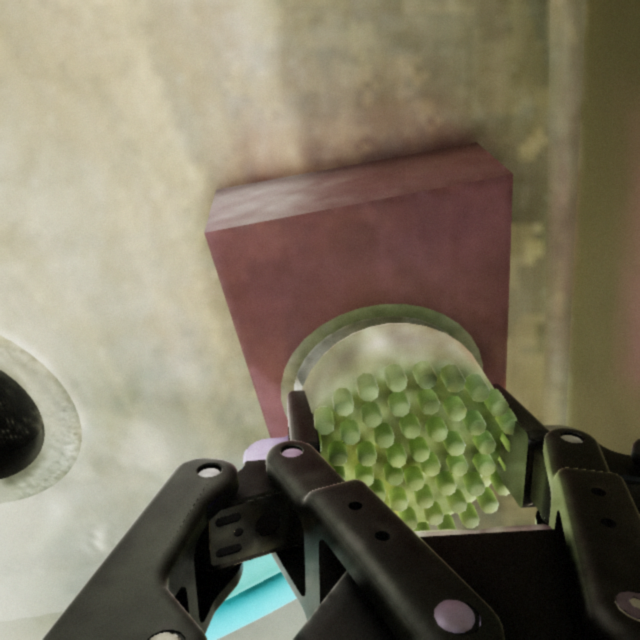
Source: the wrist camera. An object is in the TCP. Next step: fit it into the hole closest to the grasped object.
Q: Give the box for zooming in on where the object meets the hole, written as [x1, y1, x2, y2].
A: [200, 180, 570, 550]
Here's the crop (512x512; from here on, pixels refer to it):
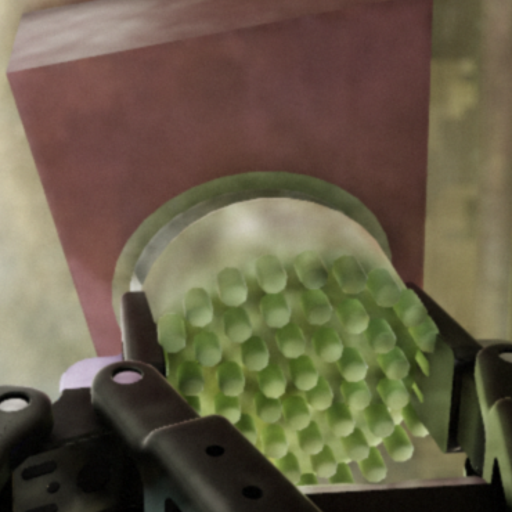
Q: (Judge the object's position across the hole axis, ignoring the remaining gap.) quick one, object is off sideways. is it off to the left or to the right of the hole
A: to the right
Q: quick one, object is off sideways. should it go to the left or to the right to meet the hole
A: to the left
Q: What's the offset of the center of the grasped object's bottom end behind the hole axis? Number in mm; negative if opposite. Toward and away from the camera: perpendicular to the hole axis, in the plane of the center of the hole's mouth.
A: -4.8
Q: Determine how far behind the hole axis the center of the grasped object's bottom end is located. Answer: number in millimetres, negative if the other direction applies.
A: -4.8
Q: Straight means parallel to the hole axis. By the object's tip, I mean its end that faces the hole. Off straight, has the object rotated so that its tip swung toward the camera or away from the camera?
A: Away from the camera
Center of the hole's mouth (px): (252, 290)
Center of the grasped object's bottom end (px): (262, 302)
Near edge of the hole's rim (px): (227, 192)
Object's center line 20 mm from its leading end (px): (279, 355)
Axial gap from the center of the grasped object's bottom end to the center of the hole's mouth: 10.2 mm
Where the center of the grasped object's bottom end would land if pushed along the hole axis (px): (255, 275)
